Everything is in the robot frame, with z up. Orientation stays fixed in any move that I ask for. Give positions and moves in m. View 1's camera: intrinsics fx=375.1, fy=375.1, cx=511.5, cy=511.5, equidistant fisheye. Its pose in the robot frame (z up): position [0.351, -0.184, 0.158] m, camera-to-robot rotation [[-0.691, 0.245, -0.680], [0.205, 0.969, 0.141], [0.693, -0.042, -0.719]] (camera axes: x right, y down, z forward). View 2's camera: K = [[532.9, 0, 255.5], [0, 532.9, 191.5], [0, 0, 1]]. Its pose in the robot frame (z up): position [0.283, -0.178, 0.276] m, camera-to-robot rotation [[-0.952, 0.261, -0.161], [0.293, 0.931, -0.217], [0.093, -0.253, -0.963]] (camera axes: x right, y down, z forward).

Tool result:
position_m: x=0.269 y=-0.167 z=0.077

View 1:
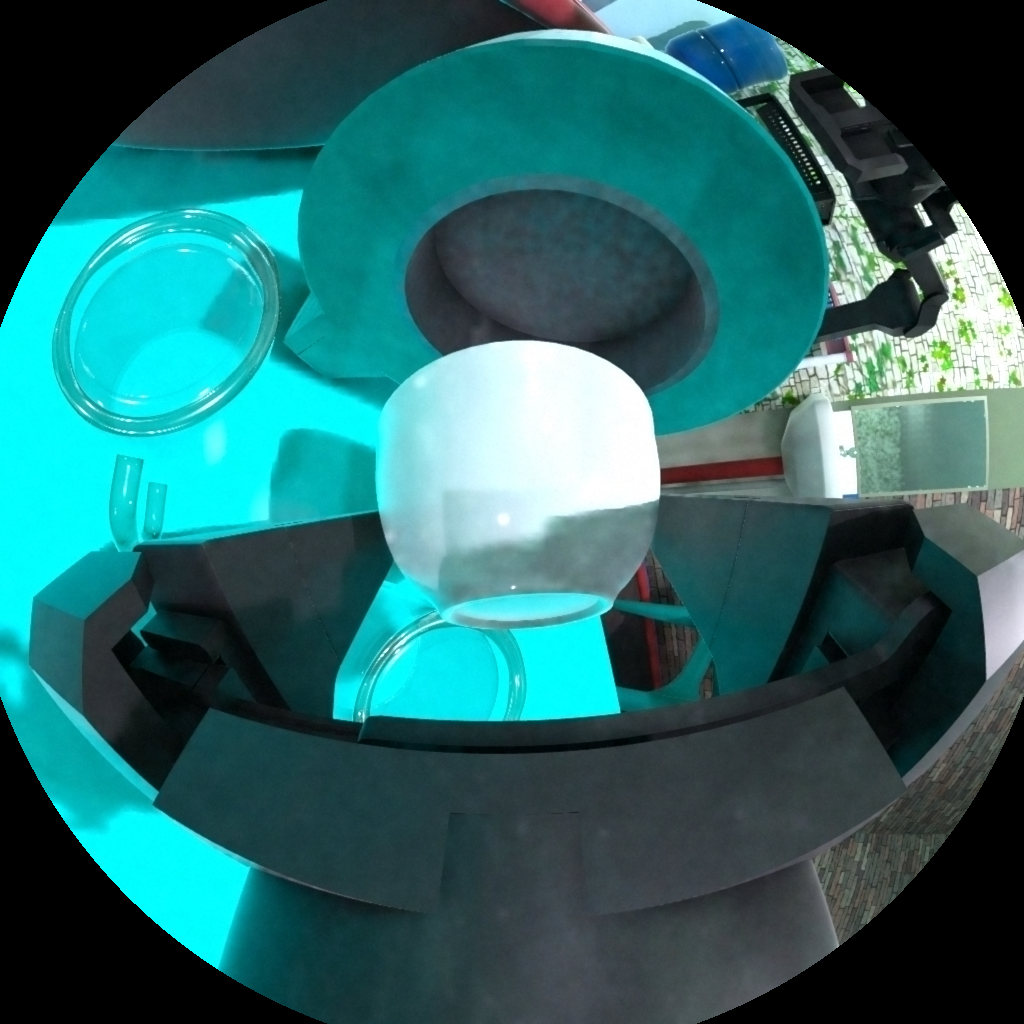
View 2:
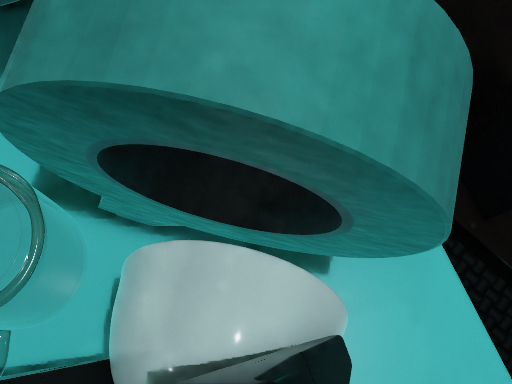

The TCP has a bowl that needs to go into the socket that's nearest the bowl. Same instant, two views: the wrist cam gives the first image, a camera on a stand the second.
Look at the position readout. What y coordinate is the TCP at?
-0.167 m
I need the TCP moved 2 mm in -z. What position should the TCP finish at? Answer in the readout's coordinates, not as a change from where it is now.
x=0.269 y=-0.167 z=0.075
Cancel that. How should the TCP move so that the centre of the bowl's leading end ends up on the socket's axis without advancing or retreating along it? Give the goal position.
x=0.281 y=-0.174 z=0.097
